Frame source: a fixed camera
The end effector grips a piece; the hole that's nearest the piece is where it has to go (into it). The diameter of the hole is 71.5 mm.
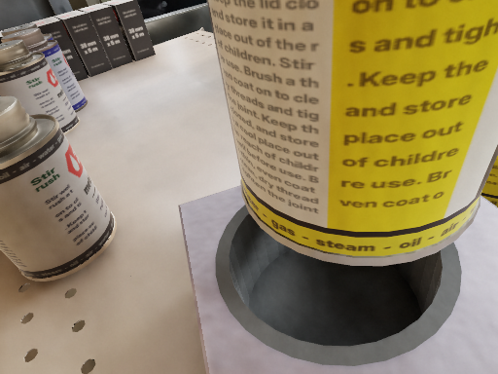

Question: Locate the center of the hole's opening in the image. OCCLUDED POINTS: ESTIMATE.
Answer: [327, 245]

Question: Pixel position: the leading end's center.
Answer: [349, 174]

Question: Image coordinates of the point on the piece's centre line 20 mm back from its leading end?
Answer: [354, 115]

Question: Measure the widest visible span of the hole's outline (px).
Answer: 213

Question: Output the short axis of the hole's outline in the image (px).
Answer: 162

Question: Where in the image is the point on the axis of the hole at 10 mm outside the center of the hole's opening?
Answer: [326, 225]

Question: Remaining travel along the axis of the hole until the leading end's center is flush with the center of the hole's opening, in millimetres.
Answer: 29.9 mm

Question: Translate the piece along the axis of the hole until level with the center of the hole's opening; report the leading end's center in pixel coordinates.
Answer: [348, 241]

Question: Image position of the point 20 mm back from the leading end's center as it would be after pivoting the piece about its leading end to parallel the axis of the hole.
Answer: [350, 114]

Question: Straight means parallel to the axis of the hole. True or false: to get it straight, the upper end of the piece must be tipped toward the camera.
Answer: False

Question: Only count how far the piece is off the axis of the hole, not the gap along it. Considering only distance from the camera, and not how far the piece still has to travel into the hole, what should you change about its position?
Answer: Move it closer to the camera
